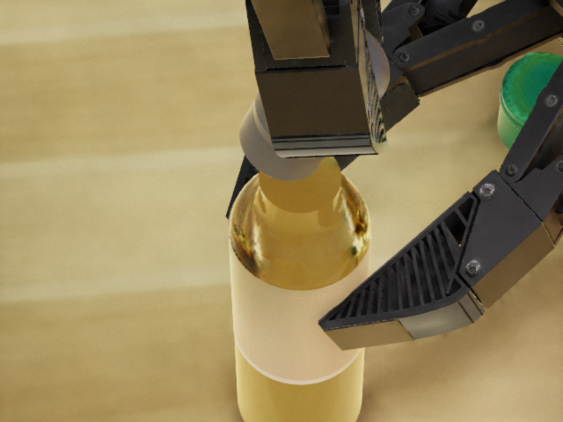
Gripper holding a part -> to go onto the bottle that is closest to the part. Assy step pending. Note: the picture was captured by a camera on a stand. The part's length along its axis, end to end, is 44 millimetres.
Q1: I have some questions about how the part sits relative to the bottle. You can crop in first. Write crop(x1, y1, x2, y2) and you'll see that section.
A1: crop(170, 60, 390, 280)
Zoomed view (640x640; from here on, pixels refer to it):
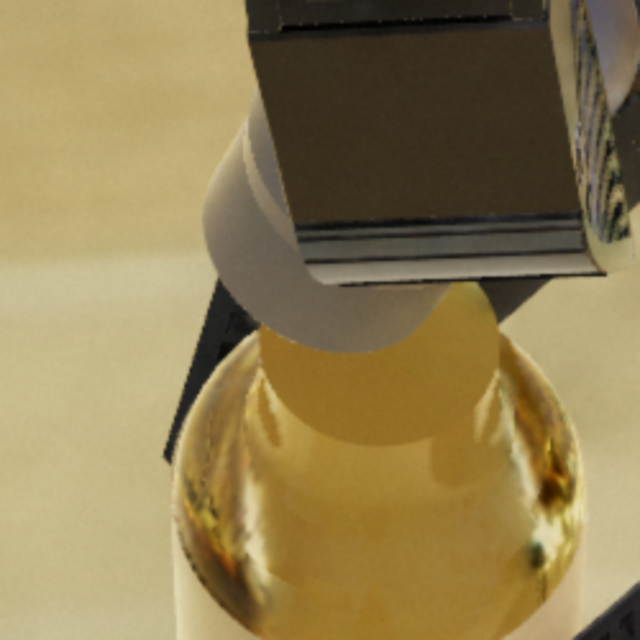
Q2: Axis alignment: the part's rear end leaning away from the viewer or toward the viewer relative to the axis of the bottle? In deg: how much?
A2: Away, 2 degrees
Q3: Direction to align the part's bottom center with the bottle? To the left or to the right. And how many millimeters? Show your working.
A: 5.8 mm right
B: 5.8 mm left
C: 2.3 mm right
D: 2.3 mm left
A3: Bottom at (322, 243), bottle at (378, 341)
Gap along the axis ≈ 9.9 mm
Pushed straight on, it lands at (322, 295)
Its miss has a component of 56.9 px to the left
Scale that way ≈ 9.73 px/mm
Offset = 56.9 / 9.73 = 5.8 mm
Answer: A
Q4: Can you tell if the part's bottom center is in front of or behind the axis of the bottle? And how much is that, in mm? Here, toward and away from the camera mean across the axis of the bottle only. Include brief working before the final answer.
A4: Bottom at (322, 243), bottle at (378, 341)
Gap along the axis ≈ 9.9 mm
Pushed straight on, it lands at (322, 295)
Its miss has a component of 46.1 px away from the viewer
Scale that way ≈ 8.25 px/mm
Offset = 46.1 / 8.25 = 5.6 mm
Answer: Behind, 5.6 mm
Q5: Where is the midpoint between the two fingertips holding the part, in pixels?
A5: (493, 103)
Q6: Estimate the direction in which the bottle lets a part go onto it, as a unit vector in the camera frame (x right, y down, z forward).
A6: [0.00, 0.51, 0.86]
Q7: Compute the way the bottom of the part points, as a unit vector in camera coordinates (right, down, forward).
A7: [-0.37, 0.50, 0.78]
